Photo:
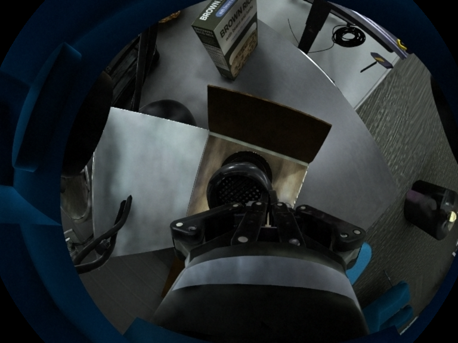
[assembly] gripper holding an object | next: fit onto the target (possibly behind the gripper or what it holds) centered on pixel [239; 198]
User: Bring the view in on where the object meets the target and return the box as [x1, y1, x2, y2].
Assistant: [160, 150, 290, 280]
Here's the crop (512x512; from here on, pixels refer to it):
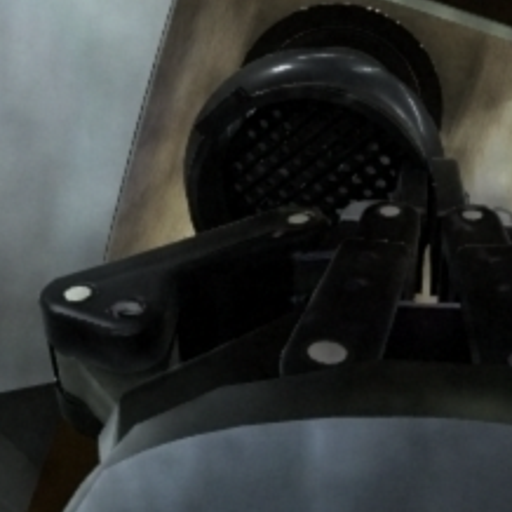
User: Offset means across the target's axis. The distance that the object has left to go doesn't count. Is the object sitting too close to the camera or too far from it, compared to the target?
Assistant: Too close
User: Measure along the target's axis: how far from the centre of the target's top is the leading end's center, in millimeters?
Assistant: 11.9 mm
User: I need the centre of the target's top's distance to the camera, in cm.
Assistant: 21.0 cm
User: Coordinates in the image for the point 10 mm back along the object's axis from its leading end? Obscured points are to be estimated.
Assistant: (310, 198)
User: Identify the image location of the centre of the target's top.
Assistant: (313, 190)
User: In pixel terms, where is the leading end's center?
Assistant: (321, 184)
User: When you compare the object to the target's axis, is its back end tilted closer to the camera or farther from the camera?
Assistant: Farther
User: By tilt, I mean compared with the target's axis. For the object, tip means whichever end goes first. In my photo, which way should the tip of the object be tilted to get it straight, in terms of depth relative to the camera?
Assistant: Away from the camera
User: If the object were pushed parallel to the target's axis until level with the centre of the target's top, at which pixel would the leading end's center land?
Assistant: (324, 172)
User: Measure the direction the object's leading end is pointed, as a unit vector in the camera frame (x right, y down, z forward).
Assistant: [0.35, -0.27, 0.90]
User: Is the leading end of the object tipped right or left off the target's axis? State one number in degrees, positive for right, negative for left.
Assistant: 9
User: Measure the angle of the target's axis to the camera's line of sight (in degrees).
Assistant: 19
